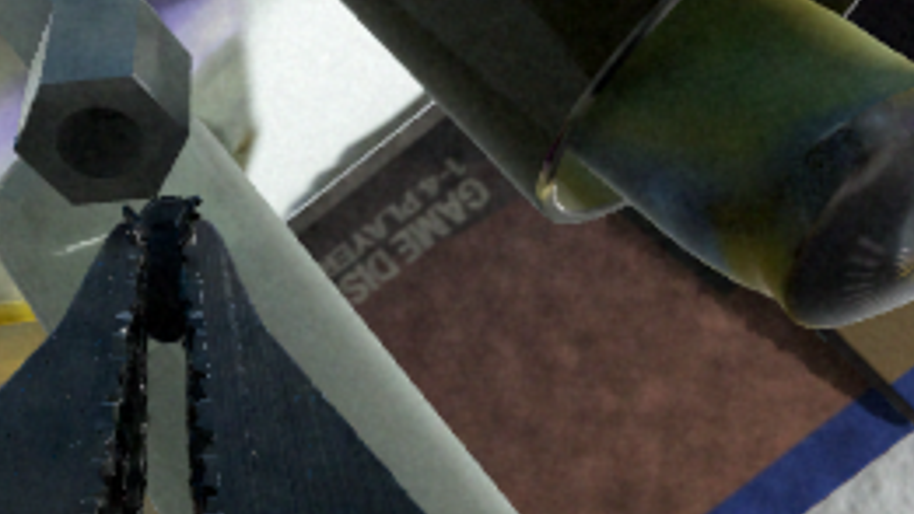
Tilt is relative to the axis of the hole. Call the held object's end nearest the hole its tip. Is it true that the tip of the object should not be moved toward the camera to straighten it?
No
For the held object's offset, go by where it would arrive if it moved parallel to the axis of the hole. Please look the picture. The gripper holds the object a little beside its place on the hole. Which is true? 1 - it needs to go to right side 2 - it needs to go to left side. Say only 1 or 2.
2
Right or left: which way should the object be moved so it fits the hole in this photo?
left
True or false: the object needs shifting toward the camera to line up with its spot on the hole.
True
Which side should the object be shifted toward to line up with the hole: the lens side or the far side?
the lens side
